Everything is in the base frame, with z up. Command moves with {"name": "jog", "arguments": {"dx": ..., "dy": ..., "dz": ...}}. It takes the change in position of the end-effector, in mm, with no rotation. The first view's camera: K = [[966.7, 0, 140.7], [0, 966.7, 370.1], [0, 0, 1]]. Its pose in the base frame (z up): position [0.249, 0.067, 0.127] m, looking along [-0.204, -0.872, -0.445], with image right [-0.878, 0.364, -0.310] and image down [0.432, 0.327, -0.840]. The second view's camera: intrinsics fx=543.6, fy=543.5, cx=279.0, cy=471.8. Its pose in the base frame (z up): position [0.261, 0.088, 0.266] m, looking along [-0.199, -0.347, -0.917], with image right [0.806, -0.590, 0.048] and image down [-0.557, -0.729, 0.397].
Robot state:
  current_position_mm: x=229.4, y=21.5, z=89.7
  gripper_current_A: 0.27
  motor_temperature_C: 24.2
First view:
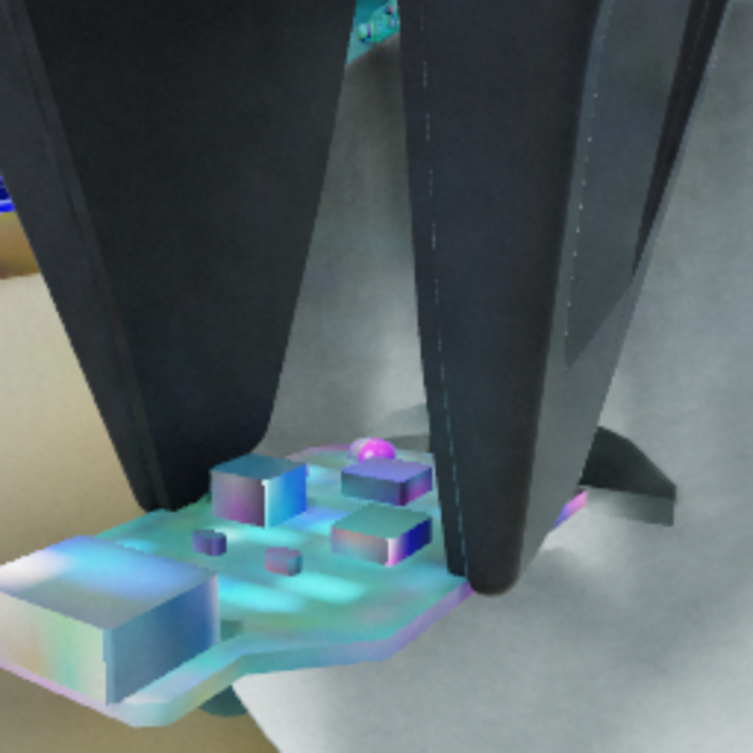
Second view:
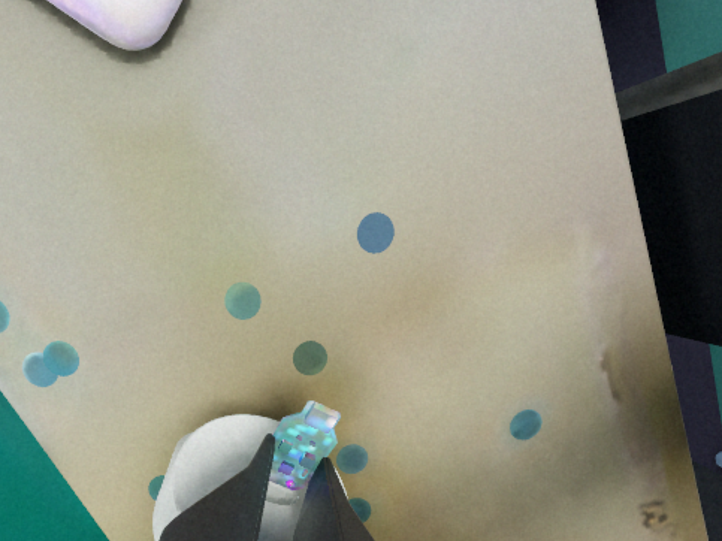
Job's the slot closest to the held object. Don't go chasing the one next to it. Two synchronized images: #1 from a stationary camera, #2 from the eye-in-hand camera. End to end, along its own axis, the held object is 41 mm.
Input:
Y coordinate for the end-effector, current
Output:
21.5
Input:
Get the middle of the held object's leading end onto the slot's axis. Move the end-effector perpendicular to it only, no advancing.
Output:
{"name": "jog", "arguments": {"dx": -0.3, "dy": 0.3, "dz": 0.2}}
